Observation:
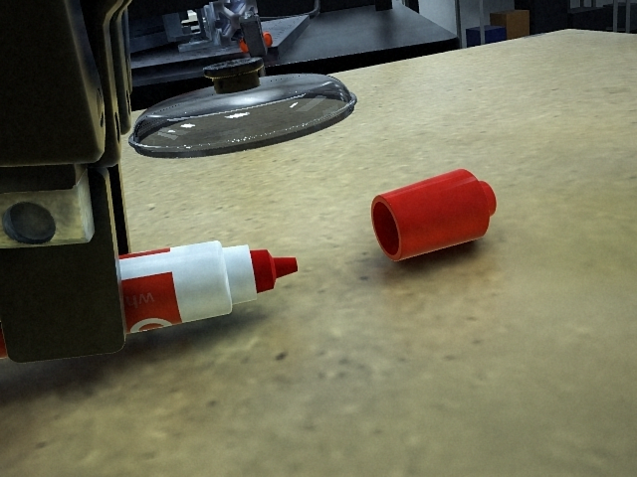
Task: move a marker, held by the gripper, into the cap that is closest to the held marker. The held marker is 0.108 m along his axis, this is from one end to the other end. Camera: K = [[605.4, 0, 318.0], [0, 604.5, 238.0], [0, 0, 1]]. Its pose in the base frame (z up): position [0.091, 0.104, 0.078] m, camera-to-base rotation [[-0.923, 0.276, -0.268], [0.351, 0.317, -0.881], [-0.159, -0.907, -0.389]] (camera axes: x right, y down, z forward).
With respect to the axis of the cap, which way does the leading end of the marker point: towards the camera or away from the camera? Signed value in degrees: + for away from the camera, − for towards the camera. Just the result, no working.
-6
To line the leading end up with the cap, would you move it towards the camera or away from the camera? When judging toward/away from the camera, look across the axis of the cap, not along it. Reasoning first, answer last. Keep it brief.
Leading end at [296, 264], cap at [385, 228]
Gap along the axis ≈ 24.1 mm
Pushed straight in, it lands at [391, 235]
Its miss has a component of 4.1 px towards the camera
Scale that way ≈ 1.6 px/mm
Offset = 4.1 / 1.6 = 2.6 mm
Final answer: away
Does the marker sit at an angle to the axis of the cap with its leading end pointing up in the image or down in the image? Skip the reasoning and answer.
down
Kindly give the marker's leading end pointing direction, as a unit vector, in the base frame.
[-0.99, 0.14, -0.07]
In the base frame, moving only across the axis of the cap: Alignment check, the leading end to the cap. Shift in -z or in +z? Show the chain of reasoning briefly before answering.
Move down in the image ≈ -1.9 mm, along [0.00, 0.43, -0.91]
Move away from the camera ≈ 2.5 mm, along [0.00, -0.91, -0.43]
z: -1.9 × -0.91 + 2.5 × -0.43 = 0.7 mm
Final answer: +z
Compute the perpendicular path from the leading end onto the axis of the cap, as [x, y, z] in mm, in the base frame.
[0.0, -3.1, 0.6]
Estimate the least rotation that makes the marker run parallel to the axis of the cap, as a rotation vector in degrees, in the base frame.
[0, 4, 8]
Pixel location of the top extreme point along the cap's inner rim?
[377, 201]
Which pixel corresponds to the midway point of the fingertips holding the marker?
[78, 325]
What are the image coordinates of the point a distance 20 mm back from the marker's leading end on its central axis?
[206, 279]
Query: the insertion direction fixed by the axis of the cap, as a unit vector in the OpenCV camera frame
[0.92, -0.27, 0.27]
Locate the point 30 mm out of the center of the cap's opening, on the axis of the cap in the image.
[267, 264]
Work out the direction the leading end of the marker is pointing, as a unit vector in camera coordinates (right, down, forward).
[0.97, -0.16, 0.17]
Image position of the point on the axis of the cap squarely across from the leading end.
[291, 257]
